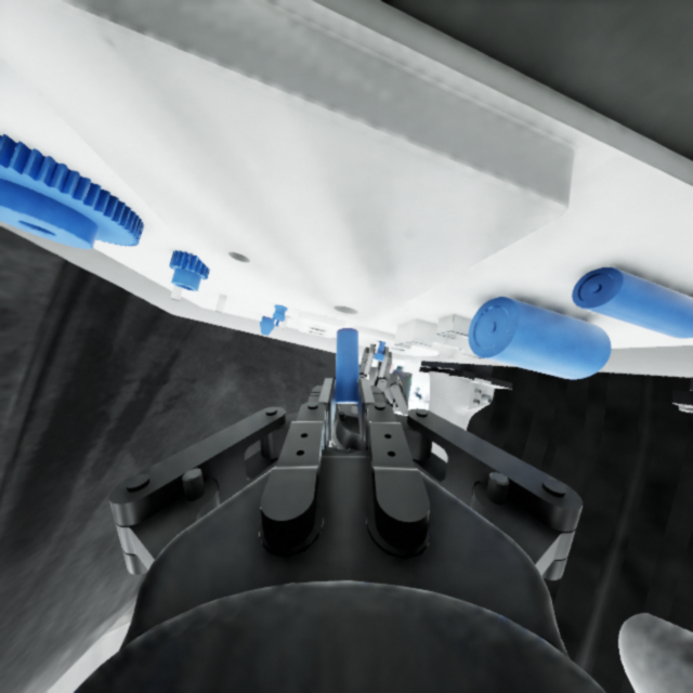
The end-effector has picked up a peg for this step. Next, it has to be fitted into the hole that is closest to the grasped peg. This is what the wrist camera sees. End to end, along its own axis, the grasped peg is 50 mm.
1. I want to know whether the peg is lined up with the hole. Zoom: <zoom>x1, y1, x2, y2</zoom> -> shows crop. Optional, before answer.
<zoom>270, 280, 410, 420</zoom>
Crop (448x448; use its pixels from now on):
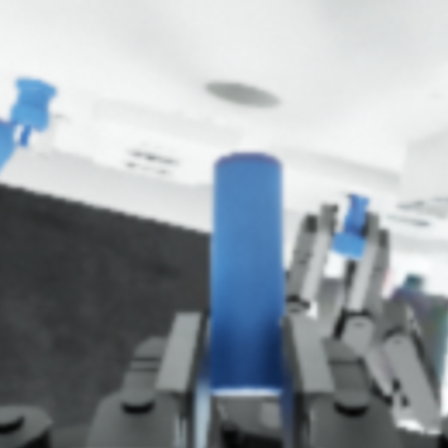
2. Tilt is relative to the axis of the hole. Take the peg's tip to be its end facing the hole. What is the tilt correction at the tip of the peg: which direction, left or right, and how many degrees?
Right, 11°
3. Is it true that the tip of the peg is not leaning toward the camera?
Yes
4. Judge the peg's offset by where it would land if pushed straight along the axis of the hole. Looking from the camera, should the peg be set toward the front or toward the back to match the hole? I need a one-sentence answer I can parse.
It should be set toward the front.
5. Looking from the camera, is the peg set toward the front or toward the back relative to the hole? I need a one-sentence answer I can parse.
It is set toward the back.
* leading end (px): [247, 164]
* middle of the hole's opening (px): [243, 95]
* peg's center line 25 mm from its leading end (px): [247, 272]
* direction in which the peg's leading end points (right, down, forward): [0.00, -0.95, 0.30]
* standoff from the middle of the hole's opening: 12.1 mm
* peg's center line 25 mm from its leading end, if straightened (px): [225, 273]
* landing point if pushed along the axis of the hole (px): [258, 112]
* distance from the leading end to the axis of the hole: 12.5 mm
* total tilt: 16°
